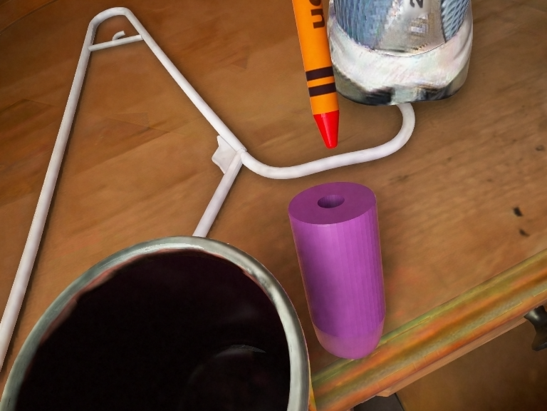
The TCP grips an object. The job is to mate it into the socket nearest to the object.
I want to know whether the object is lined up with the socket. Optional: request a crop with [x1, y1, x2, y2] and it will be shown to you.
[230, 0, 460, 230]
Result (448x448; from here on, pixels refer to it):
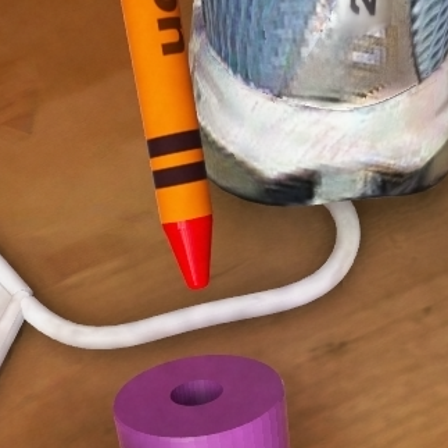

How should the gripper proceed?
Tilt the object's back end 11 degrees toward the camera, pivoting on its leading end. Move the object 2.8 mm left and 1.4 mm toward the camera. Then slide it straight in.

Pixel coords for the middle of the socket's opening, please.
(196, 392)

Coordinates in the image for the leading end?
(199, 288)

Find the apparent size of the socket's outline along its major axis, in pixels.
53 px

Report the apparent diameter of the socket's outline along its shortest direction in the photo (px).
25 px

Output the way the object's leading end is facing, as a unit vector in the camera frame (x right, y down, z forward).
[0.21, 0.94, 0.27]

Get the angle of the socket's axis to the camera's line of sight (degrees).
62 degrees

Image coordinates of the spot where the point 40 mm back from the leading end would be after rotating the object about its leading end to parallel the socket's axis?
(161, 13)

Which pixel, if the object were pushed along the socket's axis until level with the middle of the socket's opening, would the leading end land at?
(212, 386)
